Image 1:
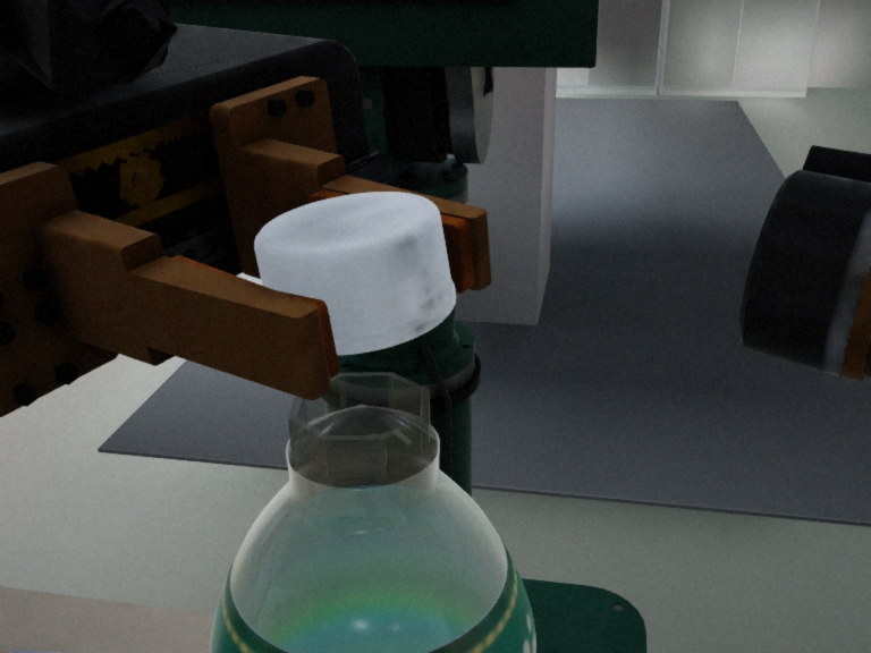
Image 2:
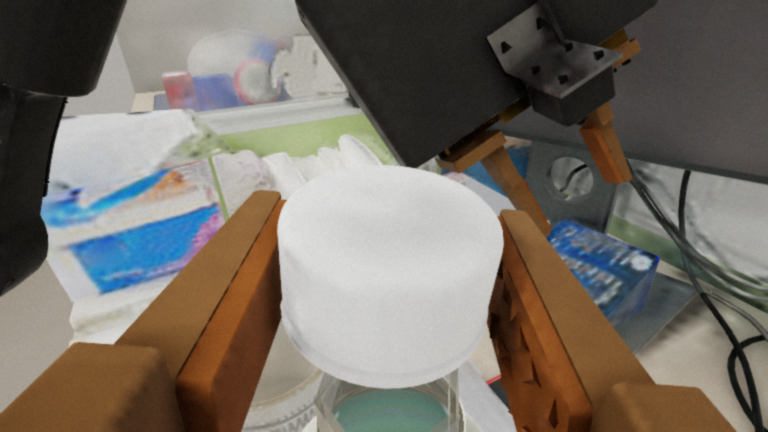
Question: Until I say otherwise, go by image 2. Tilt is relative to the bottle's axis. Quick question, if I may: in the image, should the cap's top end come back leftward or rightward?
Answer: It should come back 5° leftward.

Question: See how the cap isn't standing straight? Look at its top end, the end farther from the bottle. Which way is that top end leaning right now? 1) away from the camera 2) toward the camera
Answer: 2

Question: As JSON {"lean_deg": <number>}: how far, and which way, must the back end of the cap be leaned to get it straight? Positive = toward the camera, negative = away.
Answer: {"lean_deg": -5}

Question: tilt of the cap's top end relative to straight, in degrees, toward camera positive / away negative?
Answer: +5°

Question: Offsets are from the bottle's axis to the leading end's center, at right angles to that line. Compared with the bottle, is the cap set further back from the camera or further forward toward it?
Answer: Further back

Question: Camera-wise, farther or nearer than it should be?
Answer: Farther
